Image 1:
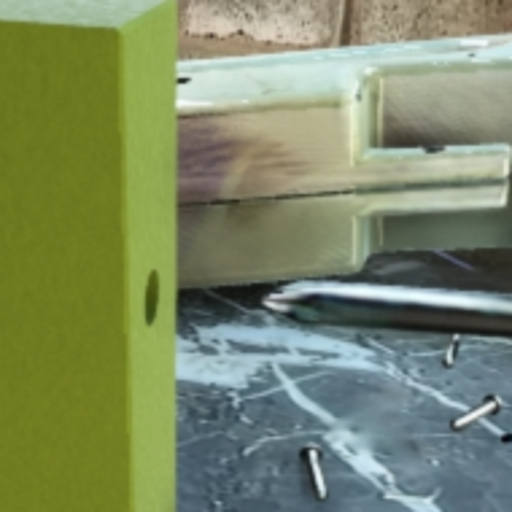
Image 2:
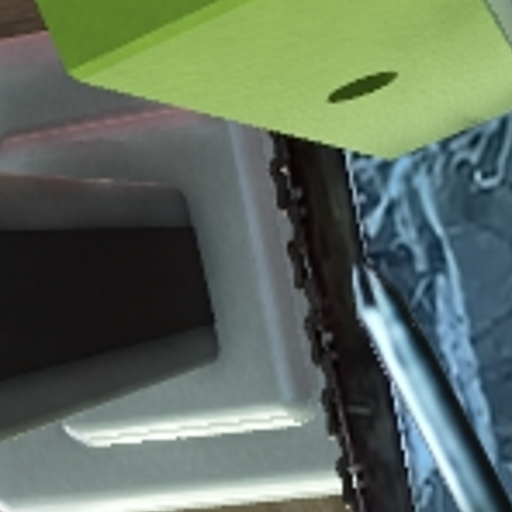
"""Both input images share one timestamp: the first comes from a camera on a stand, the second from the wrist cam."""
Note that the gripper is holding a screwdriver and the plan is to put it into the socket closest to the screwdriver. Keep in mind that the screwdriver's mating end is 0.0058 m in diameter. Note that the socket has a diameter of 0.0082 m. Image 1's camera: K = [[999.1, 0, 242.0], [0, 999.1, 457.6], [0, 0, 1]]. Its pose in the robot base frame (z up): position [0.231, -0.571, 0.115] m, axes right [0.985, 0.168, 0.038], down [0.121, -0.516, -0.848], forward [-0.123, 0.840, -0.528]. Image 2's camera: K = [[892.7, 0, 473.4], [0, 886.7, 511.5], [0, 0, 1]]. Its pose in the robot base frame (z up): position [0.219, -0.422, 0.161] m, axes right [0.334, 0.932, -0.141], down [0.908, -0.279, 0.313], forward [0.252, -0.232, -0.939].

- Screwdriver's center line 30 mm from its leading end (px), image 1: [488, 315]

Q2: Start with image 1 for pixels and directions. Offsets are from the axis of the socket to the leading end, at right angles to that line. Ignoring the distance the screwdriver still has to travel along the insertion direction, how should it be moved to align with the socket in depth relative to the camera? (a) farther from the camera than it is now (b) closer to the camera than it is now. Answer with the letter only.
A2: a

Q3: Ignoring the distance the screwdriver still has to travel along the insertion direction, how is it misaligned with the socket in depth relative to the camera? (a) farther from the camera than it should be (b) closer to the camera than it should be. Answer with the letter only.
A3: b
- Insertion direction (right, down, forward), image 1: [-0.98, -0.12, 0.12]
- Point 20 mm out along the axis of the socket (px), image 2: [427, 269]
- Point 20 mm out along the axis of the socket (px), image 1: [291, 312]
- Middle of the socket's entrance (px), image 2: [362, 87]
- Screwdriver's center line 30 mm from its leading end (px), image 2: [482, 498]
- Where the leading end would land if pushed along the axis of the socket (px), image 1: [140, 286]

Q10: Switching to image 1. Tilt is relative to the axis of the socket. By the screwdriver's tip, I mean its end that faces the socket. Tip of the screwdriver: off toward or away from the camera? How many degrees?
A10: Toward, 7°

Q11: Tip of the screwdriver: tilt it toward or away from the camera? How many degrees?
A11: Away, 7°
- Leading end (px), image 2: [357, 260]
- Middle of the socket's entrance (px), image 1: [151, 298]
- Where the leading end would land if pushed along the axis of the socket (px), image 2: [298, 104]
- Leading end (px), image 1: [262, 299]
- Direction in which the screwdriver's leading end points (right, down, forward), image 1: [-1.00, -0.07, 0.00]

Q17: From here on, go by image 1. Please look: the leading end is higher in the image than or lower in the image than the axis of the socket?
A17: Higher

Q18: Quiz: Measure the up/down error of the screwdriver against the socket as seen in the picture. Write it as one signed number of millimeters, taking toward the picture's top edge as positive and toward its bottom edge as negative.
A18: +1.4 mm
